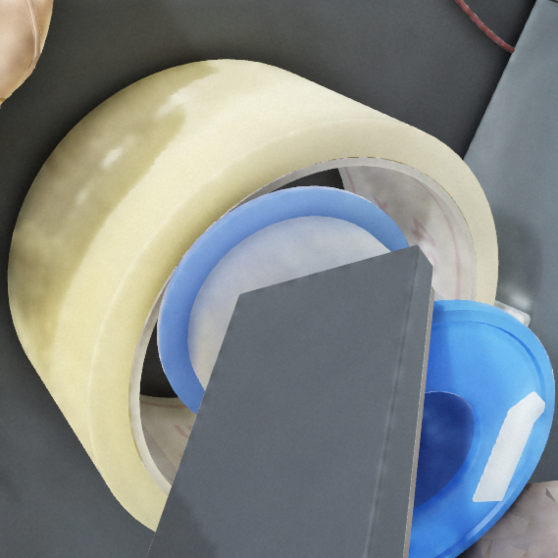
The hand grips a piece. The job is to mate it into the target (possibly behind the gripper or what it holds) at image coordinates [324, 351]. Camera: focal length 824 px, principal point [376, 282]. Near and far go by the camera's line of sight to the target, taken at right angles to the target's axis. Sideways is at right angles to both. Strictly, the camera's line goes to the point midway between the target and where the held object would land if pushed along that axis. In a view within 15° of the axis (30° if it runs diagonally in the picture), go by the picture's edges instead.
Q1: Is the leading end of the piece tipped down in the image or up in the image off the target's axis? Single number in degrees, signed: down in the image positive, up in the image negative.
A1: -6.2
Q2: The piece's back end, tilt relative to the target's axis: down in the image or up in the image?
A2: Down
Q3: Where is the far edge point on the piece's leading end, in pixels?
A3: [366, 379]
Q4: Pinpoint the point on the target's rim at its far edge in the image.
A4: [413, 427]
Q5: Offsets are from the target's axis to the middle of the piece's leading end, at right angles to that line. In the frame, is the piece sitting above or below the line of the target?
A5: Above
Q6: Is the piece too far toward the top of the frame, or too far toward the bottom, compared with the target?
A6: Too far toward the top
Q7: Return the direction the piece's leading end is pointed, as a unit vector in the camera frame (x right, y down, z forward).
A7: [-0.46, -0.44, 0.77]
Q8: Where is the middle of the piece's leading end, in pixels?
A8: [292, 313]
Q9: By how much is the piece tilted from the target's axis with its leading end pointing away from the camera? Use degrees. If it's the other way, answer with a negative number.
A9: 5.2
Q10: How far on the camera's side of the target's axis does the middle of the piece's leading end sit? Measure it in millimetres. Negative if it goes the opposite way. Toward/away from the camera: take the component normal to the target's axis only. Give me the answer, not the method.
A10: 20
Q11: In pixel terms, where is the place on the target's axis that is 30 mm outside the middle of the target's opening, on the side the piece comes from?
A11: [414, 430]
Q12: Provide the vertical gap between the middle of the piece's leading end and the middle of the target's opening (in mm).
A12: 8 mm
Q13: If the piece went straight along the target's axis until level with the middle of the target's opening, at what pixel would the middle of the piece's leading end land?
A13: [272, 296]
